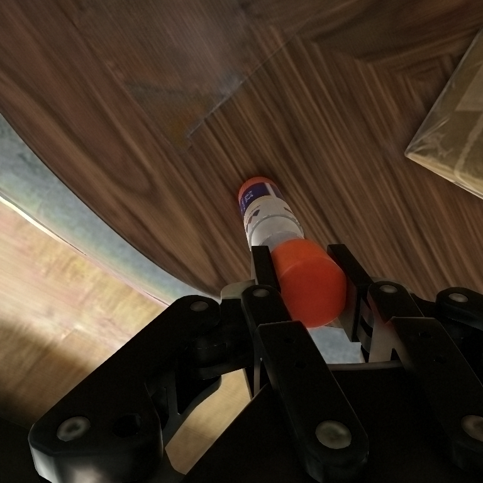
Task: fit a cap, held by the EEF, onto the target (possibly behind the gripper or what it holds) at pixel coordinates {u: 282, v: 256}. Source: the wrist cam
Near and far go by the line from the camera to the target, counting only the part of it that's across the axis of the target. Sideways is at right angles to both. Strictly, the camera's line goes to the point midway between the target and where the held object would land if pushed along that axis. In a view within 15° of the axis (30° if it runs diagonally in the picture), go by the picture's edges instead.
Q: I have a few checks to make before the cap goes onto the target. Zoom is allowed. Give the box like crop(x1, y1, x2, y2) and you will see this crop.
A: crop(240, 210, 360, 330)
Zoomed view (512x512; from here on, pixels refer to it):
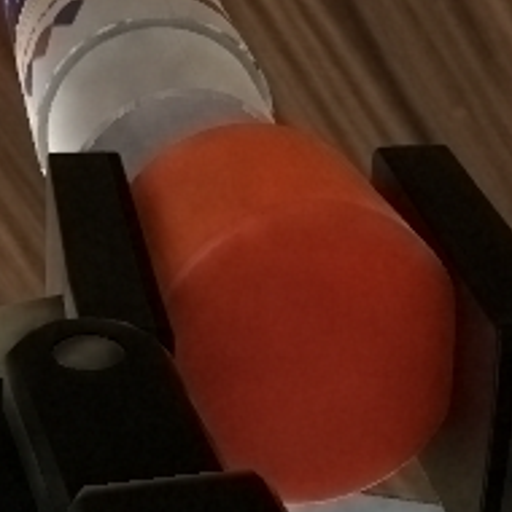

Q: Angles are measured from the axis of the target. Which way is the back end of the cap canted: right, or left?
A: It's canted right.

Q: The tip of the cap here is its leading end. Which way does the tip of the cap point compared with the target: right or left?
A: Left

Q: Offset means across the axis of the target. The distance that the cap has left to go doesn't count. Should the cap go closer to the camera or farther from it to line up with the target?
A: Closer

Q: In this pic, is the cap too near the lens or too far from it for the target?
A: Too far

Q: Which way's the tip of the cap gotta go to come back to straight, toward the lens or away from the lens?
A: Toward

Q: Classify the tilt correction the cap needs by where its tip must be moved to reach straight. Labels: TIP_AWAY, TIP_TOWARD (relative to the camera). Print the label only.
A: TIP_TOWARD
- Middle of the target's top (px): x=182, y=197
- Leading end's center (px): x=243, y=259
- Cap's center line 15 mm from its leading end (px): x=279, y=314
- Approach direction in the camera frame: [-0.07, -0.36, 0.93]
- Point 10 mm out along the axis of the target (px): x=198, y=238
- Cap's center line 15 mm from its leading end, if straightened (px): x=276, y=333
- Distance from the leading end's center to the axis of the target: 4 mm
